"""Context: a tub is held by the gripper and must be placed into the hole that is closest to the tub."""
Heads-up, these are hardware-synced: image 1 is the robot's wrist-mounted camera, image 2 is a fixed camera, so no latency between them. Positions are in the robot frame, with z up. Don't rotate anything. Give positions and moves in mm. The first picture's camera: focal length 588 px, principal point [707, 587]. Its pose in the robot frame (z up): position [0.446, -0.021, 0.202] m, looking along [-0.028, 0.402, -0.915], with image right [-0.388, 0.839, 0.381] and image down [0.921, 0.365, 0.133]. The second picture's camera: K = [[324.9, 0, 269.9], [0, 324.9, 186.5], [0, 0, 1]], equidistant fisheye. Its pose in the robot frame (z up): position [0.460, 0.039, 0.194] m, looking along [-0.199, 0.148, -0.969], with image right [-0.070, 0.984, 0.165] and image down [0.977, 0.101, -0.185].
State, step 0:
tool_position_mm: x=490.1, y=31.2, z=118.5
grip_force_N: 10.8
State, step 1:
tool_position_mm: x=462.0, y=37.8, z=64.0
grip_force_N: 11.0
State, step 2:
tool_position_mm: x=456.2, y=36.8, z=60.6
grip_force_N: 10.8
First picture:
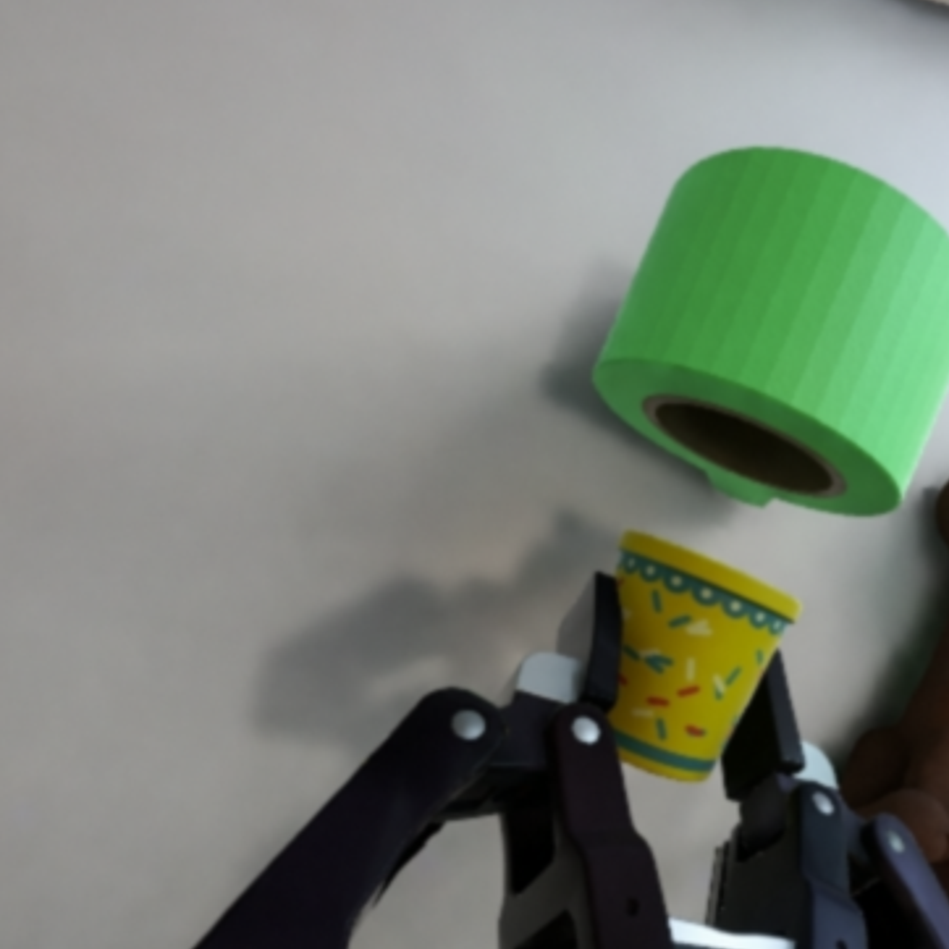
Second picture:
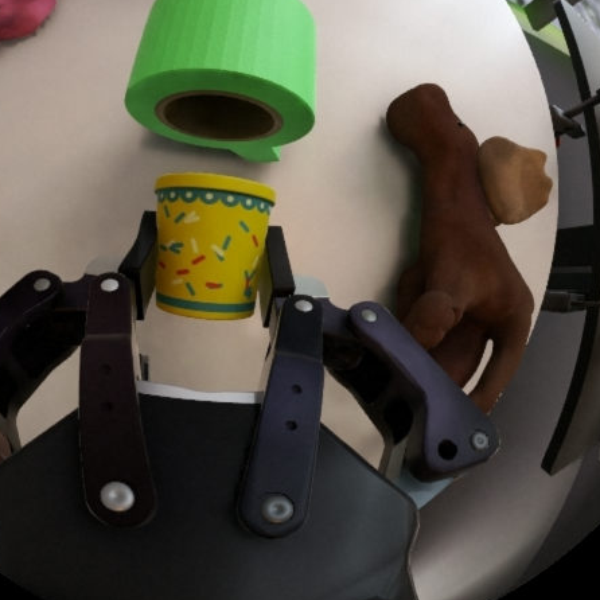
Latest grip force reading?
10.8 N

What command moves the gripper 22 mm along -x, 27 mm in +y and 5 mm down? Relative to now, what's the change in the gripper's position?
x=-22.0, y=27.0, z=-5.0
